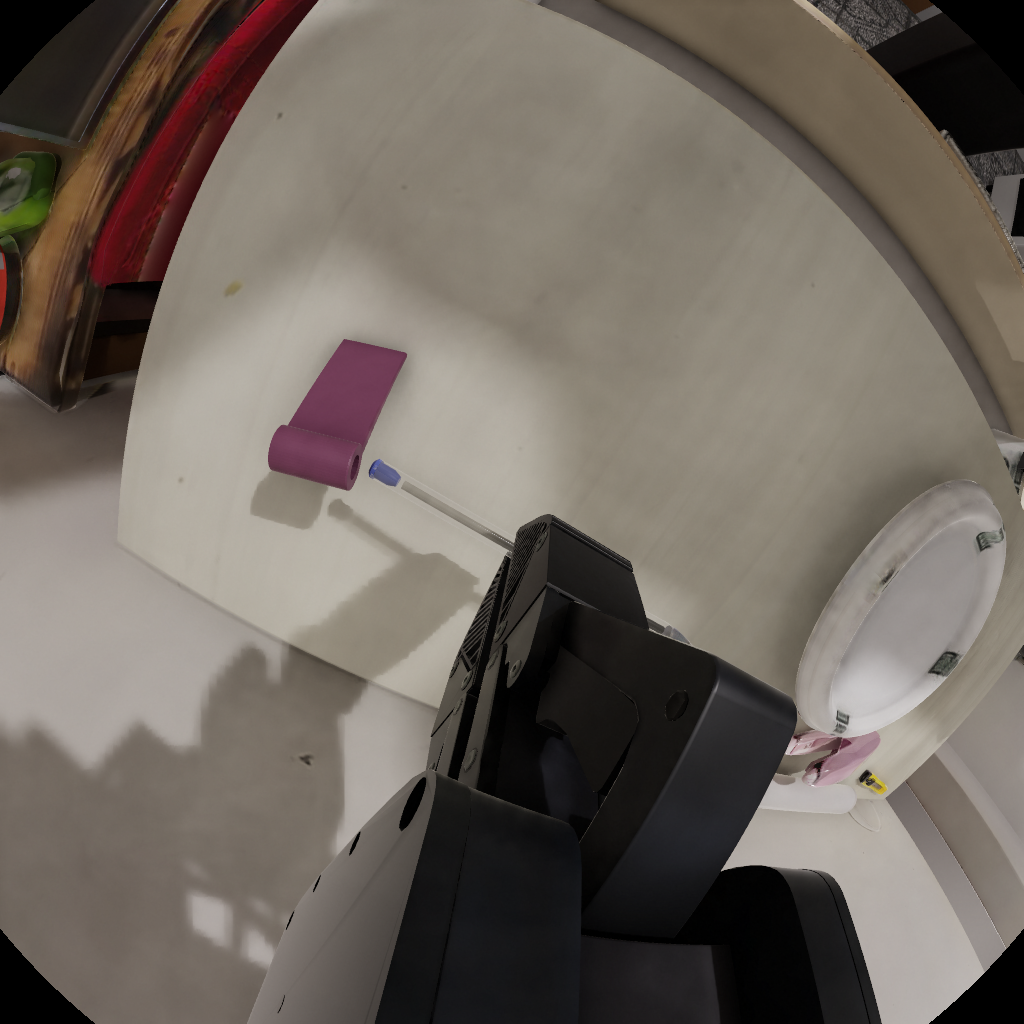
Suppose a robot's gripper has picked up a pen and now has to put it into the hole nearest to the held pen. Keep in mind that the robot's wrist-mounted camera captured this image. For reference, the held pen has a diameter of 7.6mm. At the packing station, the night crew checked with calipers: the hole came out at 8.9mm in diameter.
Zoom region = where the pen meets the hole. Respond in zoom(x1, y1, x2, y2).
zoom(330, 370, 490, 530)
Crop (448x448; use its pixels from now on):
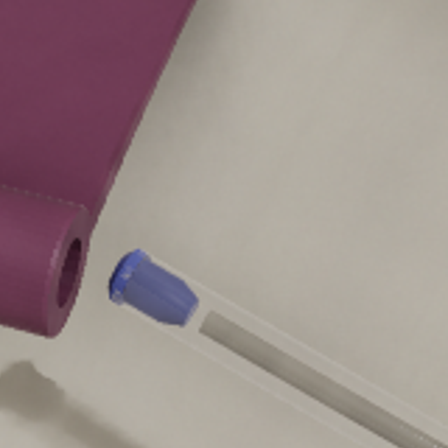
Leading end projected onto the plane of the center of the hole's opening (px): (85,261)
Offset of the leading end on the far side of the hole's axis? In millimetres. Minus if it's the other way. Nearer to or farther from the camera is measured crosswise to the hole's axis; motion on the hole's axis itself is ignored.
7.2
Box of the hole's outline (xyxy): [57, 237, 81, 308]
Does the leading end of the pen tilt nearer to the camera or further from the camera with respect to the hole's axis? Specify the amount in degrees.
1.8 deg further
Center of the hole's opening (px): (69,272)
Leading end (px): (118,270)
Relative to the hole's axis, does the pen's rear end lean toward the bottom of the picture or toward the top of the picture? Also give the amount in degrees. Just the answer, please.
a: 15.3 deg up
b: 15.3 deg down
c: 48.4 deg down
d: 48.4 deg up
b
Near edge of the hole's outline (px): (61,270)
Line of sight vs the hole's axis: 77.1 deg
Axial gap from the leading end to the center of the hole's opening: 4.6 mm
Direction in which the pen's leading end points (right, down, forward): [-0.86, -0.50, -0.10]
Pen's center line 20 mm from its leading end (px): (252,348)
